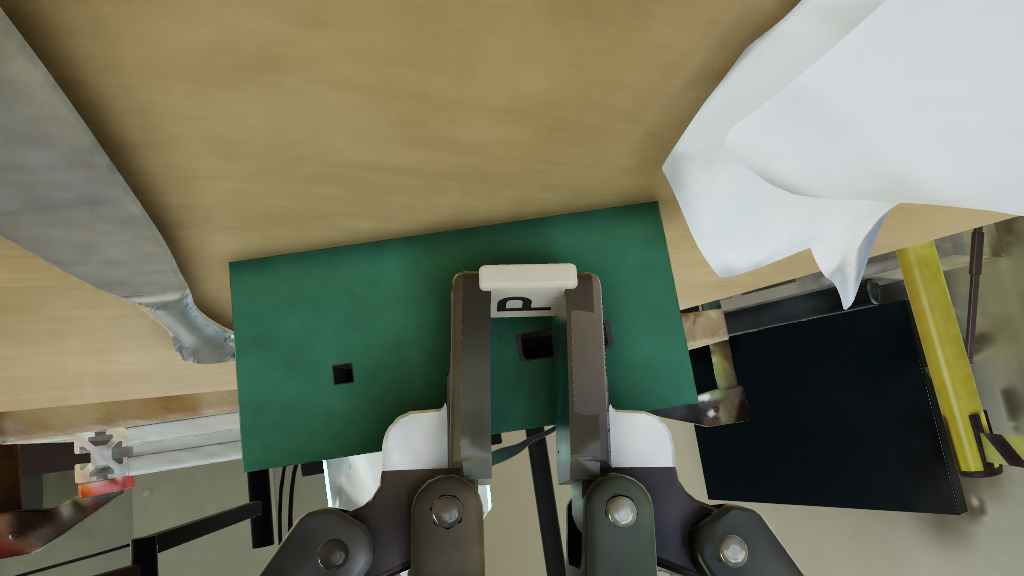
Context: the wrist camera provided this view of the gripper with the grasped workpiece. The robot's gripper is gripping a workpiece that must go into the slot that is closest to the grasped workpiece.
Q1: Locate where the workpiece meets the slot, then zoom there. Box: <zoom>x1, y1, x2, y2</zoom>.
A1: <zoom>290, 130, 630, 470</zoom>
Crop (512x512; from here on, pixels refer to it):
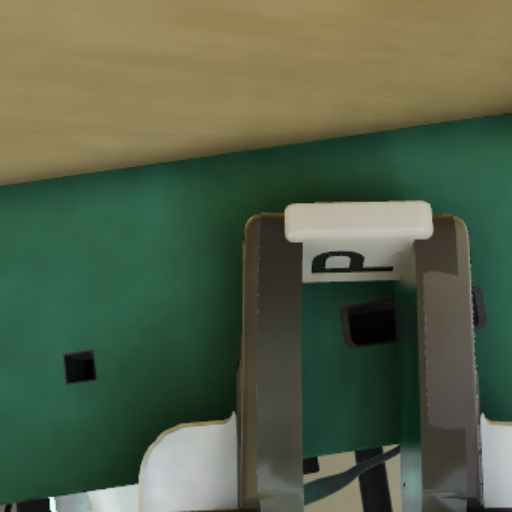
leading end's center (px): [349, 267]
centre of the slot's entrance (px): [413, 317]
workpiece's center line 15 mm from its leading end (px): [357, 228]
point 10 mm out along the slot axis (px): [418, 309]
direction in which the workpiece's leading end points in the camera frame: [-0.06, 0.36, 0.93]
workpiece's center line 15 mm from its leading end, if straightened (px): [351, 248]
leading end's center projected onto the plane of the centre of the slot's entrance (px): [347, 281]

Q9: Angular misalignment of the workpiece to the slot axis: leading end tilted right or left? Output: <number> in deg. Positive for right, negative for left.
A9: -3

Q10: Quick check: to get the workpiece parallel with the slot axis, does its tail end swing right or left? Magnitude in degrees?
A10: left, 3°

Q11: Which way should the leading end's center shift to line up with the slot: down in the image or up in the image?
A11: down

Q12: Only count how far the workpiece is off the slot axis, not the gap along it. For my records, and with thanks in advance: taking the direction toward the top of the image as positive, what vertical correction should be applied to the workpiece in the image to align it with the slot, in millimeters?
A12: -6 mm

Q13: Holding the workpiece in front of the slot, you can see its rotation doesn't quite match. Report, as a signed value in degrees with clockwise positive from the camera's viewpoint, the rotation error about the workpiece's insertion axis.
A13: +6 degrees

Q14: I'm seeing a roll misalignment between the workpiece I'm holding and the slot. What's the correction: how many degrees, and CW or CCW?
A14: 6° CCW

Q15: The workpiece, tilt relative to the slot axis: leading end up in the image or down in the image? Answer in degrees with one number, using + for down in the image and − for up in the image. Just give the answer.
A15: 10

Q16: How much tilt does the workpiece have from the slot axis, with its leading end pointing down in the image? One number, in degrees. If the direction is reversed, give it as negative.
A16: 10

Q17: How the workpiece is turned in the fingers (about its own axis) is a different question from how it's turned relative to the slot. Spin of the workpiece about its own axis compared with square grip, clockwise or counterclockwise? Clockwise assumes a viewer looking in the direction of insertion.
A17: counterclockwise
